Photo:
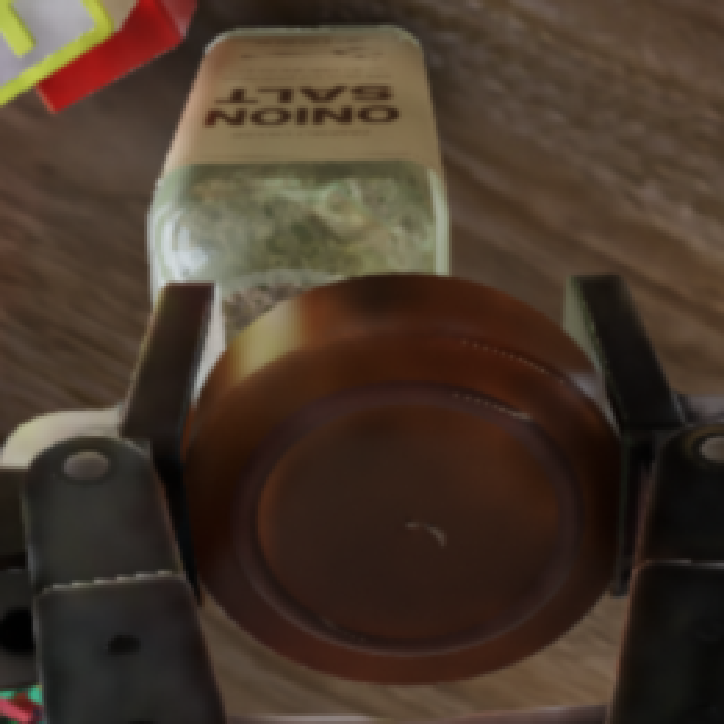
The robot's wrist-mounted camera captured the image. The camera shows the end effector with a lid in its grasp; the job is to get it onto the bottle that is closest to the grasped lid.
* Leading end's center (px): (404,460)
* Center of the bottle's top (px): (296,399)
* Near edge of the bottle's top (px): (295,267)
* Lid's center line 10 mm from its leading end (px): (407,516)
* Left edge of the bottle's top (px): (147,394)
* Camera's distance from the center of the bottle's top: 17.6 cm
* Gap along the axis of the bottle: 31.7 mm
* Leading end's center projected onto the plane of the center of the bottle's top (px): (395,318)
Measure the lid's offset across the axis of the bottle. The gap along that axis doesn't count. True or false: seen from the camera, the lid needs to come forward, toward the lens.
False
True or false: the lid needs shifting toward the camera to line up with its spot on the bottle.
False
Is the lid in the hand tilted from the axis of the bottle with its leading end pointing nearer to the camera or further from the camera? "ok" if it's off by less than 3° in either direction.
ok
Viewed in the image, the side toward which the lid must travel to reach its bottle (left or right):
Left
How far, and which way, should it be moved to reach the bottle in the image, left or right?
12.6 mm left
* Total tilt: 1°
